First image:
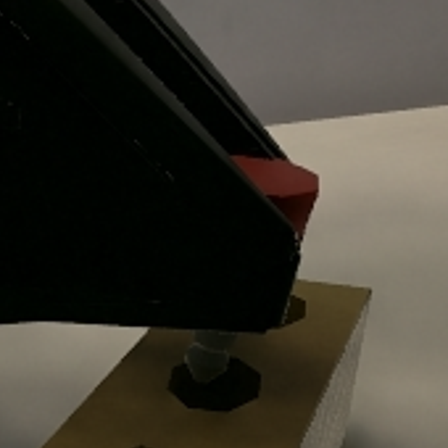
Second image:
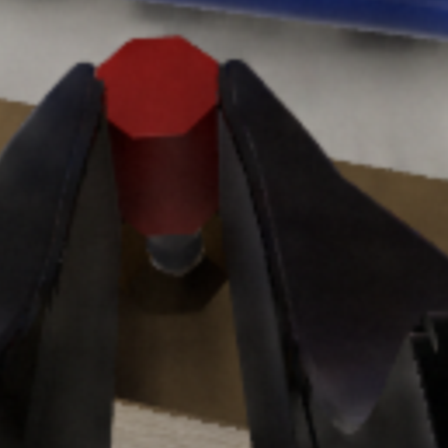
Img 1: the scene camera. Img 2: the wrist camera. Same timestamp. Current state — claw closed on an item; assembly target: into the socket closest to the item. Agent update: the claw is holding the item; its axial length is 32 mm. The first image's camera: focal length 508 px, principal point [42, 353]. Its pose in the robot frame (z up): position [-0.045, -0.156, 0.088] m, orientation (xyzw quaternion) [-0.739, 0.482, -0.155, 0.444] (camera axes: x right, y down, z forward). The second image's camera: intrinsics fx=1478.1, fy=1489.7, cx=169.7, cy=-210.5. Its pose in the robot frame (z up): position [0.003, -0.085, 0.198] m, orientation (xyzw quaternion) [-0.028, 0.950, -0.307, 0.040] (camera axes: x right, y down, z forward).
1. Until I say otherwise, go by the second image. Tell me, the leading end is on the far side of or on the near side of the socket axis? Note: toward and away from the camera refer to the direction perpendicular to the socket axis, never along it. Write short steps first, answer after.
The second image: leading end at [178, 266], socket at [172, 253]
The first image: leading end at [201, 378], socket at [213, 381]
Let g be the gap along the axis, d the offset away from the second image's camera, and s the offset to the right in the second image
s ≈ 0.4 mm
In the second image it looks -1.4 mm out along the axis: 0.32 g + 0.95 d = -1.4
In the first image it looks 0.4 mm out along the axis: 0.77 g - 0.01 d - 0.63 s = 0.4
Solving: g = 0.8 mm, d = -1.8 mm
Final answer: near side
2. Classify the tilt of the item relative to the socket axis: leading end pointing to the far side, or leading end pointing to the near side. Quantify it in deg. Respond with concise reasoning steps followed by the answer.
Leading end at [178, 266]
30 mm back along its center line: [157, 94]
If it were straight, that would be at [160, 160]
The difference has a component of 69.6 px to the far side
At about 9.97 px/mm, that's 69.6 / 9.97 = 7.0 mm
Its upper end leans asin(7.0 / 30) = 13° that way, so its leading end points to the near side
Final answer: near side, 13 degrees
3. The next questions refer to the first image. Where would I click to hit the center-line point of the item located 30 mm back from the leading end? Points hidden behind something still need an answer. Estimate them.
[258, 186]
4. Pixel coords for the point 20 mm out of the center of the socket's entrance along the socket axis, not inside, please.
[211, 262]
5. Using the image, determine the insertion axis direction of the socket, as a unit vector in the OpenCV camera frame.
[0.20, 0.81, 0.56]
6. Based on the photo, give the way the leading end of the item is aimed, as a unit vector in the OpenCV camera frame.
[-0.02, 0.77, 0.64]
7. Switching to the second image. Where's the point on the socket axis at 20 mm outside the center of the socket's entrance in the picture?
[160, 186]
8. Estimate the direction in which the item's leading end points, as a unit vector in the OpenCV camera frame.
[0.07, 0.76, 0.65]
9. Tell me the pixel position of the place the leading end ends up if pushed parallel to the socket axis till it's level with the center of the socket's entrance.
[178, 269]
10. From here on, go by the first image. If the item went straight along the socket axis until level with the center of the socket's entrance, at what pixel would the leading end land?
[201, 382]
